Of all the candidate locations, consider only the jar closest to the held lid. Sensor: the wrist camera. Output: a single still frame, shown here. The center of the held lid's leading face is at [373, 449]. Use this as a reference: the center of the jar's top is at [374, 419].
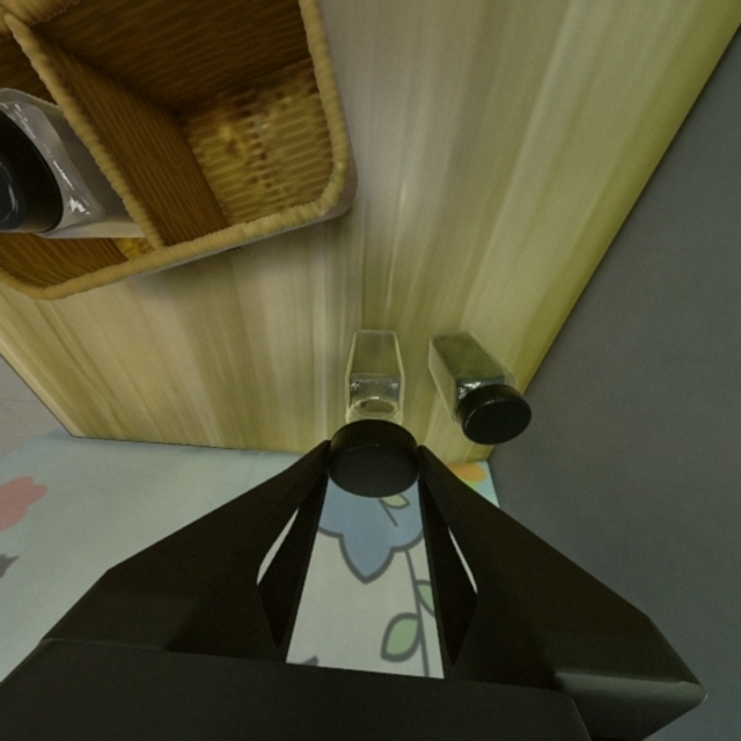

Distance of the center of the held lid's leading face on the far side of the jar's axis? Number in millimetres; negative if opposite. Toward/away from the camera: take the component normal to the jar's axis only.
-9.9
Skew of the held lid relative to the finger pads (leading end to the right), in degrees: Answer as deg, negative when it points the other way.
-0.9
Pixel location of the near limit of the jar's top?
[374, 396]
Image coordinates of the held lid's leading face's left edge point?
[330, 448]
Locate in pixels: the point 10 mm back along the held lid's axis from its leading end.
[372, 468]
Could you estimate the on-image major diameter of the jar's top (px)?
59
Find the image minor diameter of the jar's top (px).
43
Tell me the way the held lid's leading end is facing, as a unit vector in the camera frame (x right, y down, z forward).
[0.04, -0.54, 0.84]
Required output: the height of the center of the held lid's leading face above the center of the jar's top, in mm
31.6
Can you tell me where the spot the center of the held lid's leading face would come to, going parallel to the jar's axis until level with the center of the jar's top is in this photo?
[374, 407]
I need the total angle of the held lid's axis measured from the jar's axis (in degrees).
1.7
